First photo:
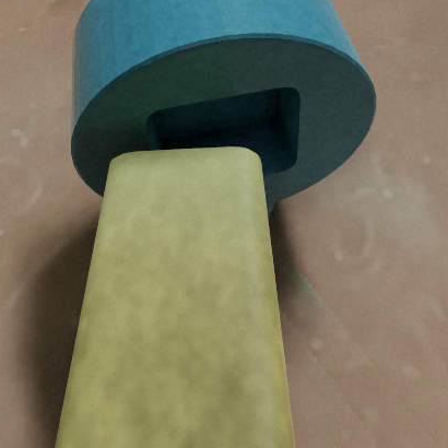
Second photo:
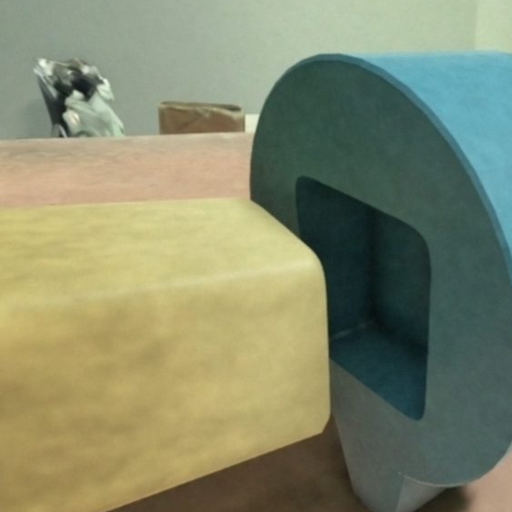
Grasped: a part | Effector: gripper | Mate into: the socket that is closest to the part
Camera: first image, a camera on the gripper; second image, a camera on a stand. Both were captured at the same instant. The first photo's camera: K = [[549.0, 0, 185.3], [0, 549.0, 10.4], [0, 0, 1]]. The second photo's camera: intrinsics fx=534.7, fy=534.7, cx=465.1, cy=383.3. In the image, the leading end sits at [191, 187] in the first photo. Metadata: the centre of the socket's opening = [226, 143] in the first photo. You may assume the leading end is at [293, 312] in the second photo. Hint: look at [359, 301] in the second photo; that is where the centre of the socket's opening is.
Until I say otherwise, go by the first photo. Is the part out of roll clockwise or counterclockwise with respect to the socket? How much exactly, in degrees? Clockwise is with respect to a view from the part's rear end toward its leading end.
counterclockwise, 1 degree

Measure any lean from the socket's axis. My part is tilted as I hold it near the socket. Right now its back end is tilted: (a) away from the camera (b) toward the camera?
b

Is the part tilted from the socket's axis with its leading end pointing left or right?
right

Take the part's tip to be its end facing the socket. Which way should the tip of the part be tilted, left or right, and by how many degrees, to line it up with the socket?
Left, 9 degrees

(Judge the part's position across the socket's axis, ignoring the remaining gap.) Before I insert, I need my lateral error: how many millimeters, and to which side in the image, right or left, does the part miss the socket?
11.3 mm, left

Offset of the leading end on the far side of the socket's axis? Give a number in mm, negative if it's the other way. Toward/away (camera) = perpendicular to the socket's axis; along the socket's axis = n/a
4.5
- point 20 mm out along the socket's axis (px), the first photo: [243, 214]
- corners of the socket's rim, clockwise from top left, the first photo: [141, 112], [301, 83], [297, 169], [165, 194]
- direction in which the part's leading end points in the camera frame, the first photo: [0.03, -0.65, 0.76]
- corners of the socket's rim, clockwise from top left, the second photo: [291, 168], [432, 233], [425, 430], [312, 345]
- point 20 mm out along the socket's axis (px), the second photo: [263, 337]
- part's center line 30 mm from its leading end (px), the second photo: [120, 346]
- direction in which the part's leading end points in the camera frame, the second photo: [0.80, -0.26, 0.54]
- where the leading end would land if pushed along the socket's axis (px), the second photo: [327, 300]
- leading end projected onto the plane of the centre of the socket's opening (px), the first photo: [187, 160]
